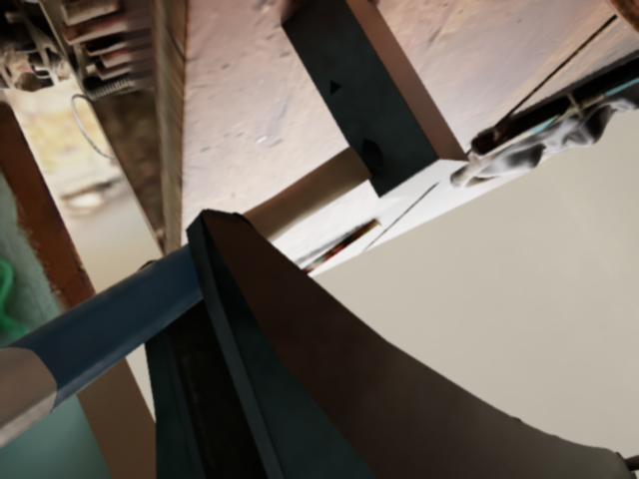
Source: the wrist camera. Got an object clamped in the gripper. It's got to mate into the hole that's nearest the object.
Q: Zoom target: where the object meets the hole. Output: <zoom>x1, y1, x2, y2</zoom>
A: <zoom>260, 90, 390, 220</zoom>
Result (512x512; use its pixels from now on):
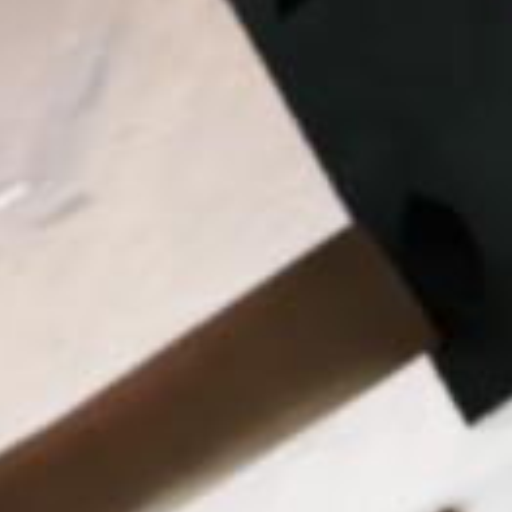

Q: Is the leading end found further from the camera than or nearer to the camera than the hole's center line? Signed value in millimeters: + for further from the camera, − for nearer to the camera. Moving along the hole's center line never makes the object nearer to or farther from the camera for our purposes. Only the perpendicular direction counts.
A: +3.4

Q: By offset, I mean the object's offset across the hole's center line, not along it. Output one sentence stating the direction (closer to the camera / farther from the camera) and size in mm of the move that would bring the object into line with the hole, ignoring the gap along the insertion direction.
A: Move it 3.4 mm closer to the camera.

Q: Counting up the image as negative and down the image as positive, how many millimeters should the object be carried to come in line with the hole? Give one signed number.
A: -2.6 mm

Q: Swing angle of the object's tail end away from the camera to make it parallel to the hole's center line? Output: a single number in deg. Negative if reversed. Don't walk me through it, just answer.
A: +9.2

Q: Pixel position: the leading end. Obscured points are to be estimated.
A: (399, 280)

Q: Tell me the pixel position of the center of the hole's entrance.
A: (443, 254)

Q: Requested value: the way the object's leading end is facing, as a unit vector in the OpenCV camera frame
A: [0.34, -0.30, 0.89]

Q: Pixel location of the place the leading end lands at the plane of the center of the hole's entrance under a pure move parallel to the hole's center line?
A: (407, 281)

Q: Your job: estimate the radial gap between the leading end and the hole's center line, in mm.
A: 4.3
